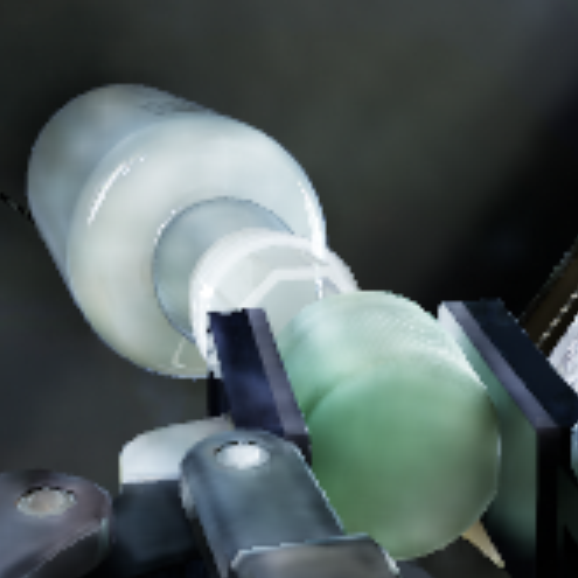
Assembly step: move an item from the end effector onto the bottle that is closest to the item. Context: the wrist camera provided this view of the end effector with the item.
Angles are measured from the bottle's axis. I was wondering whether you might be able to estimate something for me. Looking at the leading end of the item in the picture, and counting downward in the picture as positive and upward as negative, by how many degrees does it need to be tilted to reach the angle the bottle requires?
+8°

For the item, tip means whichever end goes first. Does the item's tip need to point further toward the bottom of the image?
Yes

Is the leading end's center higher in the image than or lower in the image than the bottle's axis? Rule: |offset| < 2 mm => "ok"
Lower

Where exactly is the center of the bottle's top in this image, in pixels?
(303,339)

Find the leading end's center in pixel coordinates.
(358,384)

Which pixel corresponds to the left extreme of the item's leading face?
(259,384)

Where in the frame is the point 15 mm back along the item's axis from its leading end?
(386,441)

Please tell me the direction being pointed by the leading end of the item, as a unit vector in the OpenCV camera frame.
[-0.07, -0.18, 0.98]

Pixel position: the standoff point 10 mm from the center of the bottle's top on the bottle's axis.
(326,360)

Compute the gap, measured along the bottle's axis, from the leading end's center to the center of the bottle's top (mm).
12.2

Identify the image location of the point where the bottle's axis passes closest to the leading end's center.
(331,365)

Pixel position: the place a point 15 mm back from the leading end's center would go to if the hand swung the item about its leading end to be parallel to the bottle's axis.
(402,422)

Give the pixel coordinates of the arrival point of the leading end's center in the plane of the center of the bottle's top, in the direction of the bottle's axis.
(328,358)
